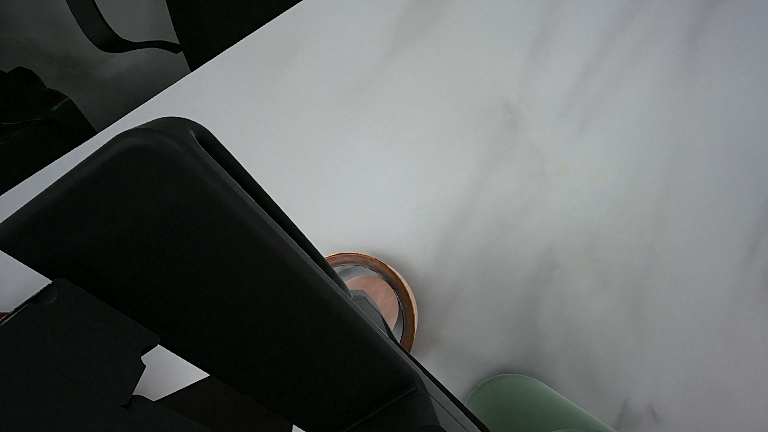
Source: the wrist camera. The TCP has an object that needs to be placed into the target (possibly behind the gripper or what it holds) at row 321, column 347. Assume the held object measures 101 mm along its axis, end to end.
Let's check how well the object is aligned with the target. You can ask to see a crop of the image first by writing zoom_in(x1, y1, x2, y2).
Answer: zoom_in(250, 132, 550, 432)
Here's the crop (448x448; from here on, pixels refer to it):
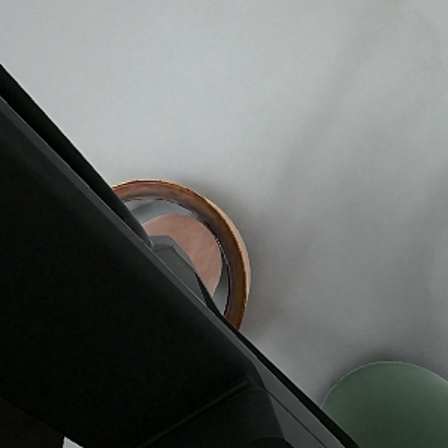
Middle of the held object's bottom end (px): (174, 261)
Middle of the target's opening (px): (145, 283)
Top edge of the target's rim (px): (147, 198)
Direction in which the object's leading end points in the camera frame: [0.16, 0.08, 0.98]
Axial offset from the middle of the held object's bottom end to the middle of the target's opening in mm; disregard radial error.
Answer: Hard to tell when looking along the axis: probably 0 to 11 mm. A look from the side would settle it.
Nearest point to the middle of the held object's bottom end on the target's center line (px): (143, 285)
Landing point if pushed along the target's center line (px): (176, 260)
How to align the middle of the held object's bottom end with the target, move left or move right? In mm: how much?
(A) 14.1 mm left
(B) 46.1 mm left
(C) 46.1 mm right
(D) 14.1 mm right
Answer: A
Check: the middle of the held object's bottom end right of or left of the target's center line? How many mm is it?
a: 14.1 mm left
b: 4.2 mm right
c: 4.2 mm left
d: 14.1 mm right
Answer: d
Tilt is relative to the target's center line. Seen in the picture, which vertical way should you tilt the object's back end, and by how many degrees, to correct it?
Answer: Up, 7.2°
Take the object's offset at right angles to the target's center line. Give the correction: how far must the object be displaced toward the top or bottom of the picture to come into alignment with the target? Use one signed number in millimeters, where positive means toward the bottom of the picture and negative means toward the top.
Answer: +10.2 mm
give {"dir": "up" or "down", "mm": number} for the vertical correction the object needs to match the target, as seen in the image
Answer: {"dir": "down", "mm": 10.2}
